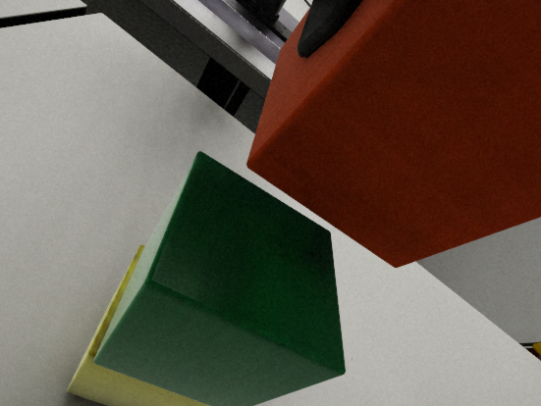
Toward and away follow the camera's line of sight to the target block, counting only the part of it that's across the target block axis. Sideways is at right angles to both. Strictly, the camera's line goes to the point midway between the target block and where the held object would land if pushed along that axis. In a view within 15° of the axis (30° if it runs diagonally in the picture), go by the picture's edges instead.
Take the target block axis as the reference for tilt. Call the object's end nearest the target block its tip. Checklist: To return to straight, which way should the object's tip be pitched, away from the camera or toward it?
The tip should be pitched 9° toward the camera.

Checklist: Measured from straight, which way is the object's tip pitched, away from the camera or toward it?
The tip is pitched 9° away from the camera.

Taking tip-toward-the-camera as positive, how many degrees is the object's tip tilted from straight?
-9 degrees

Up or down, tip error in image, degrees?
Up 8°

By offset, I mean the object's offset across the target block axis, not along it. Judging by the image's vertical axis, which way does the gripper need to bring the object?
Down

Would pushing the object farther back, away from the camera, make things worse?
Yes
